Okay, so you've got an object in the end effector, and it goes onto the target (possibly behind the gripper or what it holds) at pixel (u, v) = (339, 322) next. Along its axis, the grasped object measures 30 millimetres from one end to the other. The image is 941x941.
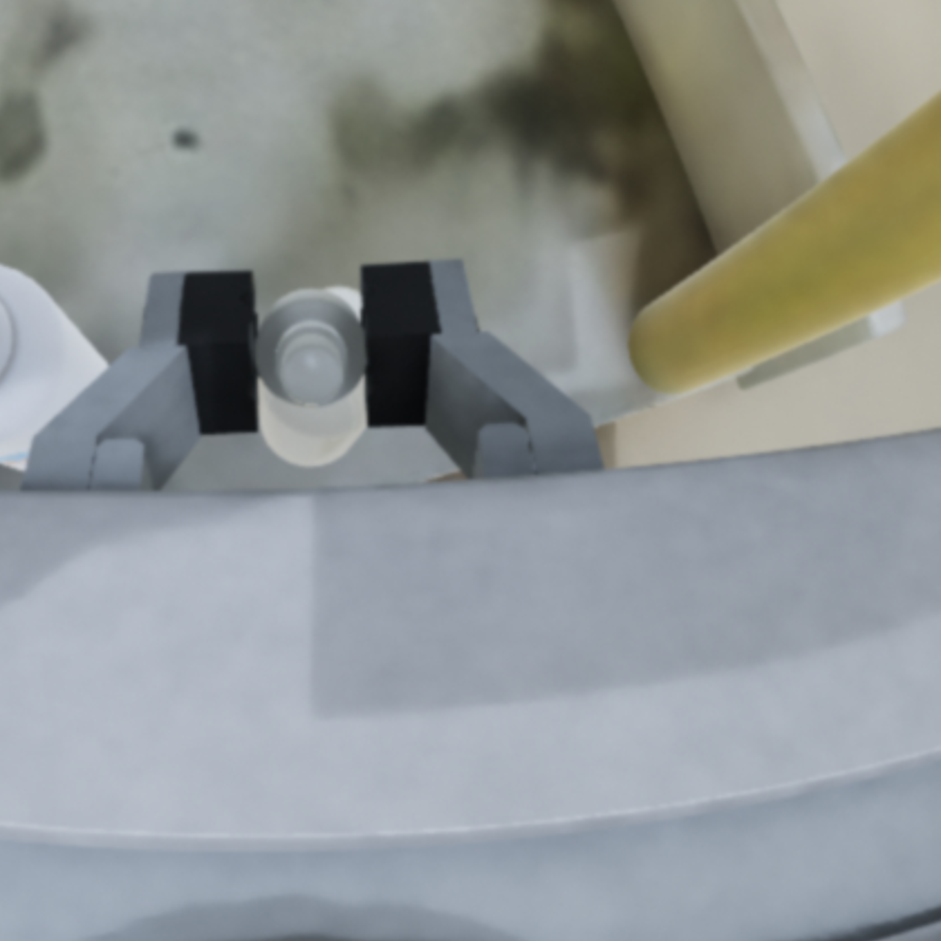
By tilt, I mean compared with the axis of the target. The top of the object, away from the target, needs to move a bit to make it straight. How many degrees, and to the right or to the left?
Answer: 2° to the right
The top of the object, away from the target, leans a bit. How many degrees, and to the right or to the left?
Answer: 2° to the left
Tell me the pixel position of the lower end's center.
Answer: [310, 340]
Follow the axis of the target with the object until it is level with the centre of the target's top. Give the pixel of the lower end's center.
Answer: [310, 344]
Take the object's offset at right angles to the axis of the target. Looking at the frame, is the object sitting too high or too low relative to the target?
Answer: Too low
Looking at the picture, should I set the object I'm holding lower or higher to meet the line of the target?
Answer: higher
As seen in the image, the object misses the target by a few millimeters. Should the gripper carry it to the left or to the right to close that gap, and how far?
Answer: To the right, 4.6 mm
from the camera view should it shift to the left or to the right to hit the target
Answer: to the right
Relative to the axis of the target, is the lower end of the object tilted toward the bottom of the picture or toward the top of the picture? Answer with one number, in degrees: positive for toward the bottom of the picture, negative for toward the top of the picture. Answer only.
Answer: -19
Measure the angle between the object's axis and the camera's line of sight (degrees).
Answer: 8
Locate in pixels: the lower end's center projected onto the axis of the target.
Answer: [340, 319]
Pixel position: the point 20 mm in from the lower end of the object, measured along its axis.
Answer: [311, 362]
